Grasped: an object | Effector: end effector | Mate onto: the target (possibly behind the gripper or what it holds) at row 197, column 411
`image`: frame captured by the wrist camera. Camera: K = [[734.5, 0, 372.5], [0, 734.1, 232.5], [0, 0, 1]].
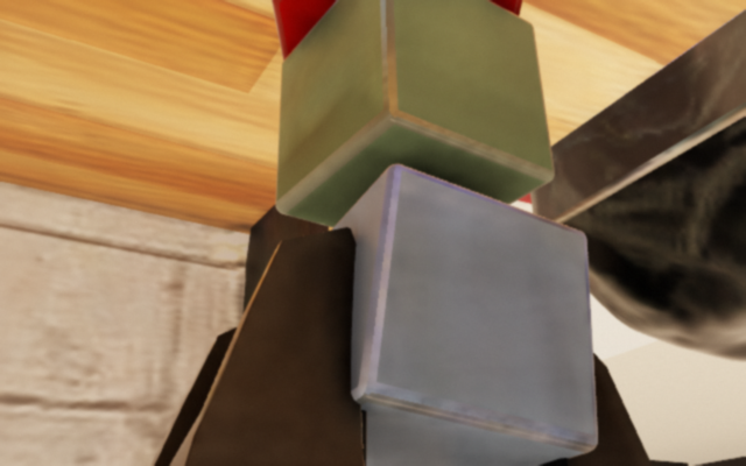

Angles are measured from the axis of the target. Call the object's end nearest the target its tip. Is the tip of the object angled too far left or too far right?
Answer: Too far right
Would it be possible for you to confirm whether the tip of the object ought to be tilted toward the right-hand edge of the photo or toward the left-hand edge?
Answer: It ought to be tilted toward the left-hand edge.
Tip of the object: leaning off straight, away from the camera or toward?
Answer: Away
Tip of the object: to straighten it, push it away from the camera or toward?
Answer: Toward
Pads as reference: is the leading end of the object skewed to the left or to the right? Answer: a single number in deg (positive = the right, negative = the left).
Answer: -3
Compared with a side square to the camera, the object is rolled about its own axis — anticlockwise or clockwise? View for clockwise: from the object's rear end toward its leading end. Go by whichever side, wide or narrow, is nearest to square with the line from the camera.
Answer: clockwise
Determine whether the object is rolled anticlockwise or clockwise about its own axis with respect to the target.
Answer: anticlockwise
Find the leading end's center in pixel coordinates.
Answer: (434, 246)
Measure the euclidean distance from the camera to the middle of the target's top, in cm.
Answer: 10.5 cm
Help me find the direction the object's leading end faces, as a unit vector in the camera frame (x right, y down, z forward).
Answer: [0.06, -0.84, 0.53]
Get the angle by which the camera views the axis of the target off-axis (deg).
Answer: 61 deg
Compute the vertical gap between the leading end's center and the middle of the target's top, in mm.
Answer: 8 mm
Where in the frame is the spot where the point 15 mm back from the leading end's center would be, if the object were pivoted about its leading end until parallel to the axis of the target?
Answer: (442, 352)
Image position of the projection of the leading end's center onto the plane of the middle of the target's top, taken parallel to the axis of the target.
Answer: (431, 196)
